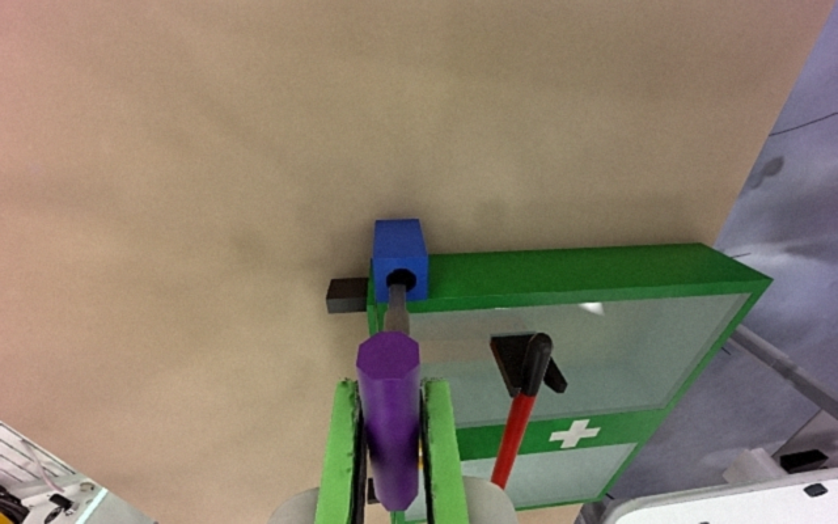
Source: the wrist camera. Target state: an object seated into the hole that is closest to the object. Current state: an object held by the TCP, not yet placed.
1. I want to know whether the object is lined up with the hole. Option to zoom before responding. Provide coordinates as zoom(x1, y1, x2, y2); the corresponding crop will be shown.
zoom(330, 210, 470, 350)
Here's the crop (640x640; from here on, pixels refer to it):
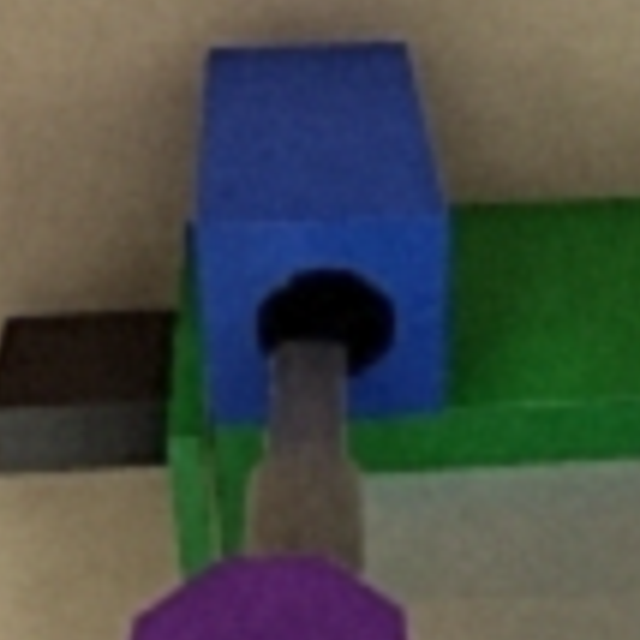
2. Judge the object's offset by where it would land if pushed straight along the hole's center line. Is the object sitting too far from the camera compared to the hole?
Yes
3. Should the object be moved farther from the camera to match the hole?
No
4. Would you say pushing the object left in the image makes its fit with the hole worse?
Yes
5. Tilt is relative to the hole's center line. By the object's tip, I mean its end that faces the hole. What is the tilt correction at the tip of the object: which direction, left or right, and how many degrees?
Left, 3°
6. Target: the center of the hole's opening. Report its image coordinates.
[325, 326]
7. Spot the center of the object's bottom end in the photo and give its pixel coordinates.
[310, 359]
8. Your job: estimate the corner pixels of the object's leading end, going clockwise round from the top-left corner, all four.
[277, 334], [340, 333], [341, 383], [280, 384]
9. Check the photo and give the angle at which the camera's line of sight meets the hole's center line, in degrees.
35°
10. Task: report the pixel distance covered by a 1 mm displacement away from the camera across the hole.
7.1
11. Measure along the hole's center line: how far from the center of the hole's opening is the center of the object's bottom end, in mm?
2.4 mm
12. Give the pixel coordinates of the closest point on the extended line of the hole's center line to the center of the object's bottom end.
[326, 339]
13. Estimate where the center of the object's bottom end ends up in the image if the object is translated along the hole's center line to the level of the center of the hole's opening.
[309, 347]
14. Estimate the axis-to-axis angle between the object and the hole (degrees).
3°
